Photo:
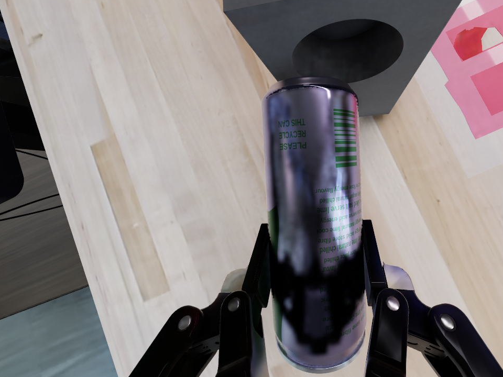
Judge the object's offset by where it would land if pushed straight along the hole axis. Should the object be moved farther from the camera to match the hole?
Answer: No
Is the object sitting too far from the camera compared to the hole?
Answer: Yes
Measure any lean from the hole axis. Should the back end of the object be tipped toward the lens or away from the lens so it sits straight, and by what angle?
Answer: Toward the lens, 5°
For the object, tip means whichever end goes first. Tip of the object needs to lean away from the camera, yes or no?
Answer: Yes
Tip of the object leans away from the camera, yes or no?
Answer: No
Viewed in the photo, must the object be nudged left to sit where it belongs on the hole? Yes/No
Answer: No
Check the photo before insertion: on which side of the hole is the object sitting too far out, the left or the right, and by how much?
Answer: The left, 20 mm
